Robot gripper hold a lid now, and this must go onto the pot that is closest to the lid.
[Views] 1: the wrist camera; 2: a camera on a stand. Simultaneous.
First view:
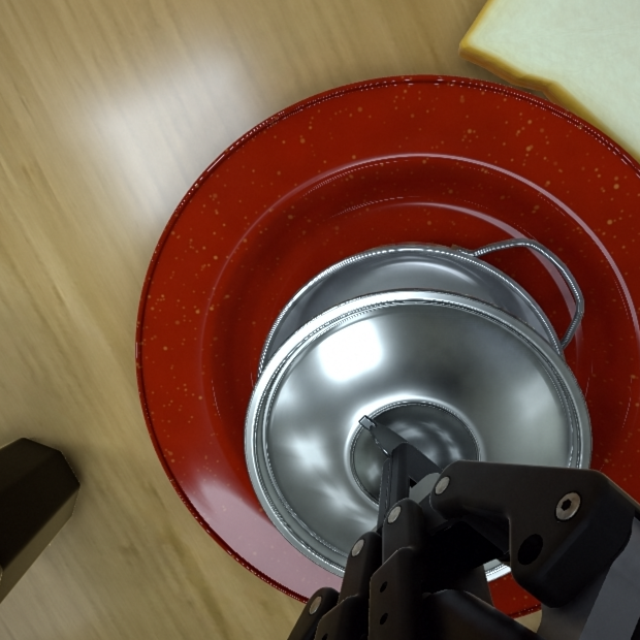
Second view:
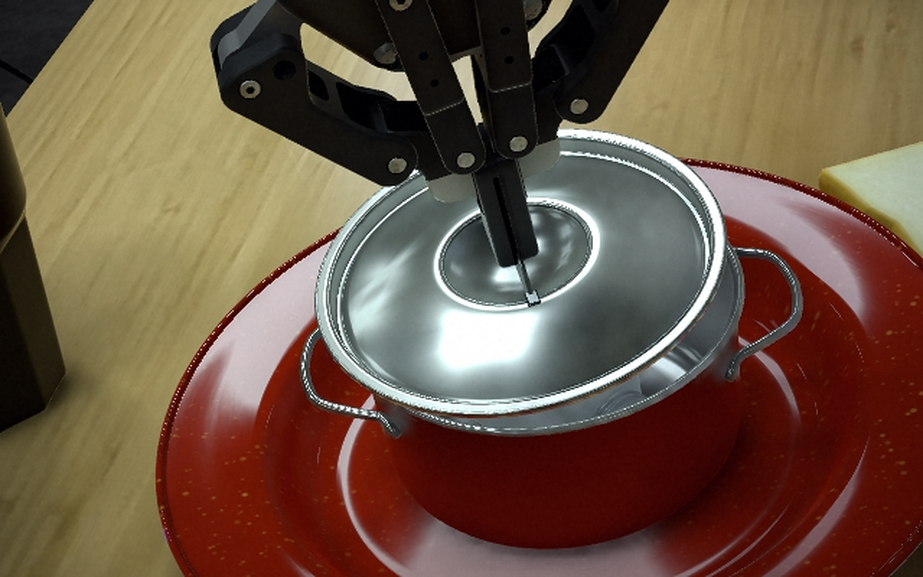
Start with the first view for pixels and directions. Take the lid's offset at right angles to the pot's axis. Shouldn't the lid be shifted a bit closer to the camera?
Yes

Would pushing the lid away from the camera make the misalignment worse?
Yes

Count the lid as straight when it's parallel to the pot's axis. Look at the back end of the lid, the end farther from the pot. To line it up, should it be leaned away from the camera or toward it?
Toward it

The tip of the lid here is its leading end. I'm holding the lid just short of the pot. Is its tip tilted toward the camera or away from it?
Toward the camera.

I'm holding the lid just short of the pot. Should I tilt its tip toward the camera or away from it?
Away from the camera.

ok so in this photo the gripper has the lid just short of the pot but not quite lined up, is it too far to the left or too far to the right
too far to the right

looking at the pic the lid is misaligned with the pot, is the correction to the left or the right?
to the left
